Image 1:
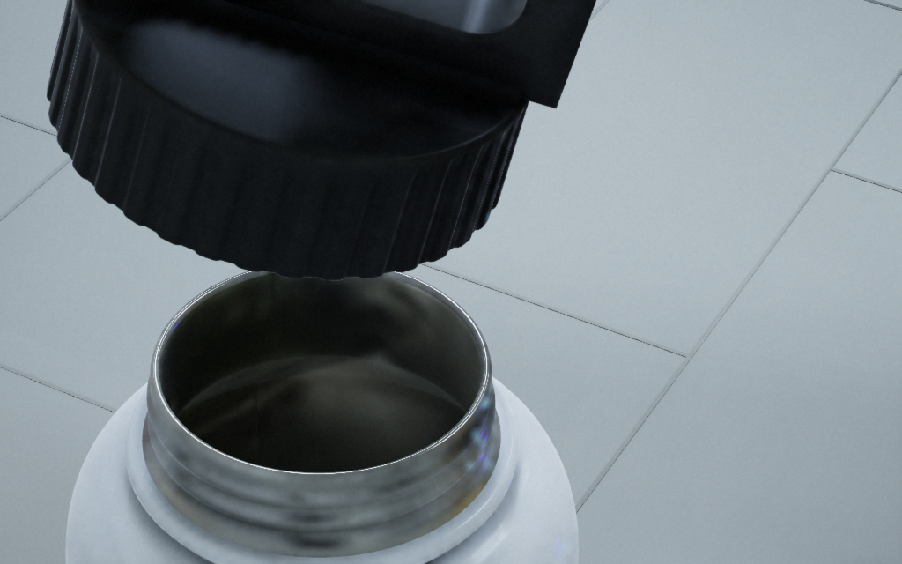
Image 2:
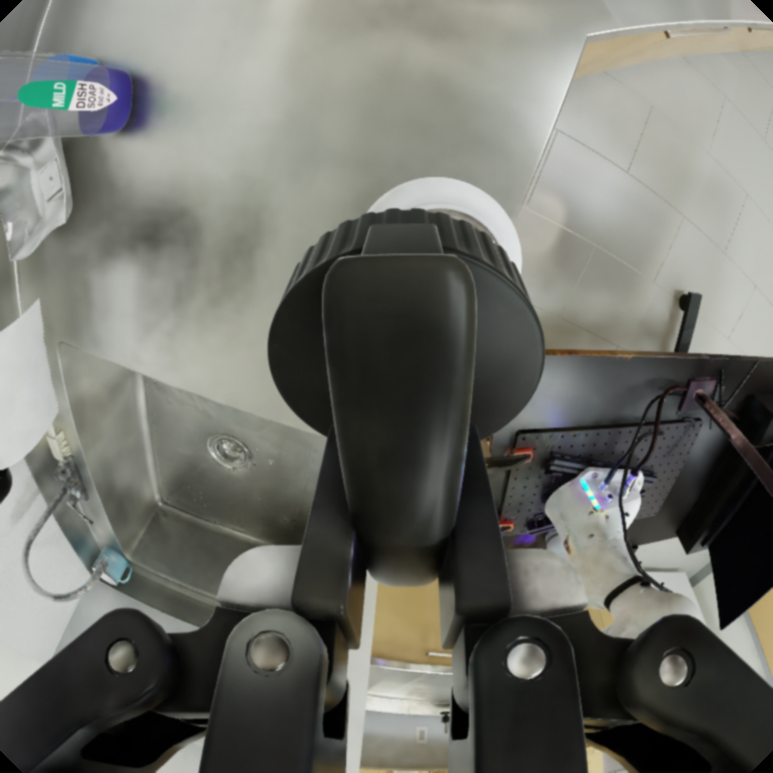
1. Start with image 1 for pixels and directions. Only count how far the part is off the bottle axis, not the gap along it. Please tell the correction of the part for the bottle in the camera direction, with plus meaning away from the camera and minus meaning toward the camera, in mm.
+14 mm
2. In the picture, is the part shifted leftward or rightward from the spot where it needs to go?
It's shifted leftward.
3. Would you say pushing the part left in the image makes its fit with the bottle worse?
Yes
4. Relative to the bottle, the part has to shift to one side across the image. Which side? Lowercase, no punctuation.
right
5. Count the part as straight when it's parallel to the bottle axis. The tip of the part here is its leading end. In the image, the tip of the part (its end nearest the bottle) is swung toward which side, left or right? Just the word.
left
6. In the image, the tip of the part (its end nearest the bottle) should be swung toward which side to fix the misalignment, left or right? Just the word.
right
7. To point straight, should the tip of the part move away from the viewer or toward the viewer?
toward
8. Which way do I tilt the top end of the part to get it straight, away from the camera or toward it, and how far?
Away from the camera, 2 degrees
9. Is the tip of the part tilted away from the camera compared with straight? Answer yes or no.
yes
